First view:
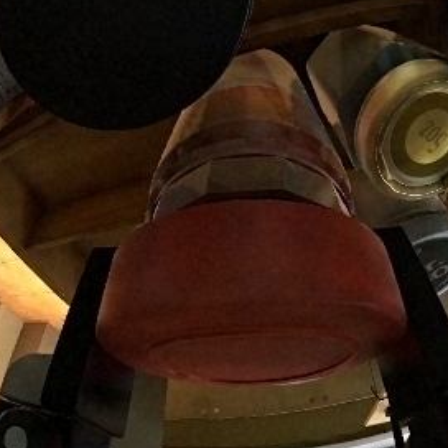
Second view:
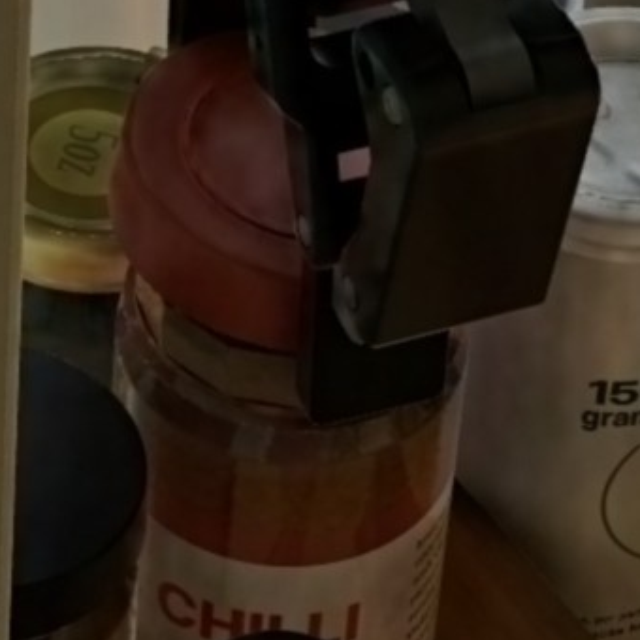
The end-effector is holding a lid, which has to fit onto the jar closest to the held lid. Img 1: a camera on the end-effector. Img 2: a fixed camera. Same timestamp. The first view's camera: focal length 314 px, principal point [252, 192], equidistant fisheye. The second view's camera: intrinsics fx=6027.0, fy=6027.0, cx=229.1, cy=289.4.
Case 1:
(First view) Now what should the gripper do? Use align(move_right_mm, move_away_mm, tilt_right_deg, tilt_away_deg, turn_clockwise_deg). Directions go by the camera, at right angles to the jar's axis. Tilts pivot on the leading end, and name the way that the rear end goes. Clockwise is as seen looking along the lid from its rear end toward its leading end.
align(0.4, 2.2, 0, -8, 0)

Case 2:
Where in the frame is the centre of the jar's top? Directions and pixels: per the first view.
[252, 279]

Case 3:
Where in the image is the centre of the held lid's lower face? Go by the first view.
[251, 292]

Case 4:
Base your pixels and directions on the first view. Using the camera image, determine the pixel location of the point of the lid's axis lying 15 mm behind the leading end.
[253, 364]

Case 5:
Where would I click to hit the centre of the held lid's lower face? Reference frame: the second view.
[289, 219]

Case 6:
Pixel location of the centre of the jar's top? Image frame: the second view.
[300, 237]

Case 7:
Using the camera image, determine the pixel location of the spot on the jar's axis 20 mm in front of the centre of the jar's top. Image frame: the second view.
[307, 146]

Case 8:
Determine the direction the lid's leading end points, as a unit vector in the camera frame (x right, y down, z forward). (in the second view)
[-0.18, 0.69, 0.70]

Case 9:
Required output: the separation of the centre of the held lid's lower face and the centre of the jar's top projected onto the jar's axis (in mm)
5.0 mm

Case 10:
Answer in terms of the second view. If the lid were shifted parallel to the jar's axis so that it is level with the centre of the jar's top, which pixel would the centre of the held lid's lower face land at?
[287, 242]

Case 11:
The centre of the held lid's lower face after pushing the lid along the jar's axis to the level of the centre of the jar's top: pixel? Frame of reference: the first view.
[250, 273]
